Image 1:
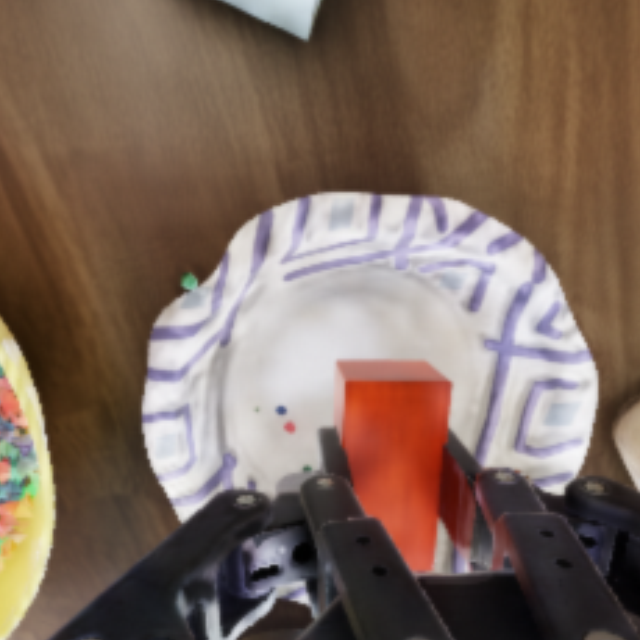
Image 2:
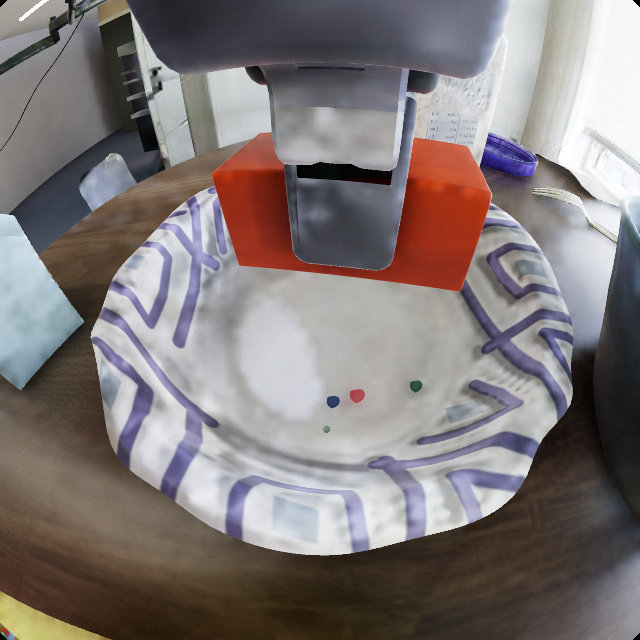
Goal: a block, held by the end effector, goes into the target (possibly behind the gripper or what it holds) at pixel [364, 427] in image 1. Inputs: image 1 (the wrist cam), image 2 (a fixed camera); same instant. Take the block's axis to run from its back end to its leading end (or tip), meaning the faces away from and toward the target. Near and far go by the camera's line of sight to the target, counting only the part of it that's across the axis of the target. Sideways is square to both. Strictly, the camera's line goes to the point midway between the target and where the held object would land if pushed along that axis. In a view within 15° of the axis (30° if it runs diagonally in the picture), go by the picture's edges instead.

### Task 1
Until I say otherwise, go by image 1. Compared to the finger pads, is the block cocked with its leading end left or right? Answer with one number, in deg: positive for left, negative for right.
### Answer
0

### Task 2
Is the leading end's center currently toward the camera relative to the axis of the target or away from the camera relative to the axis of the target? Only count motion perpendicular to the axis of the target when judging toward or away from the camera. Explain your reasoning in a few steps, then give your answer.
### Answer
Image 1: leading end at (375, 446), target at (364, 427)
Image 2: leading end at (353, 243), target at (334, 262)
Let g be the gap along the axis, d the offset away from image 1's camera, and s the offset to the right in image 1
s ≈ 0.8 mm
In image 1 it looks 7.3 mm out along the axis: 0.41 g + 0.91 d = 7.3
In image 2 it looks 5.6 mm out along the axis: 0.76 g + 0.17 d + 0.63 s = 5.6
Solving: g = 5.5 mm, d = 5.6 mm
=> away

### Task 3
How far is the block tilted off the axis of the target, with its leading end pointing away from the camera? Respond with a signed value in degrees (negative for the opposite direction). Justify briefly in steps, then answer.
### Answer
If it were straight, the block would be seen about 26° from end-on
It's seen about 23° from end-on
Its back end leans 26 - 23 = 3° toward the camera, so its leading end points away from the camera
=> 3
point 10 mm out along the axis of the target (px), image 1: (369, 439)
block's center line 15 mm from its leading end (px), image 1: (384, 464)
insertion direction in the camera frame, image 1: [-0.06, -0.36, 0.93]
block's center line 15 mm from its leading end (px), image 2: (353, 197)
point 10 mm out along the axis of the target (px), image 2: (335, 234)
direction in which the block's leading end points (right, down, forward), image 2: [0.06, 0.62, 0.78]
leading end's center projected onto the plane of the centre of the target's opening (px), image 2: (352, 257)
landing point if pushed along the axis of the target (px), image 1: (373, 440)

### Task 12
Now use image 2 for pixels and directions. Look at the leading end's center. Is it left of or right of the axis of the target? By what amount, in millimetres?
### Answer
5.1 mm right

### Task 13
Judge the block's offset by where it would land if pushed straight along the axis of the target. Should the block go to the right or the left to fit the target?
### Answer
It should go to the left.
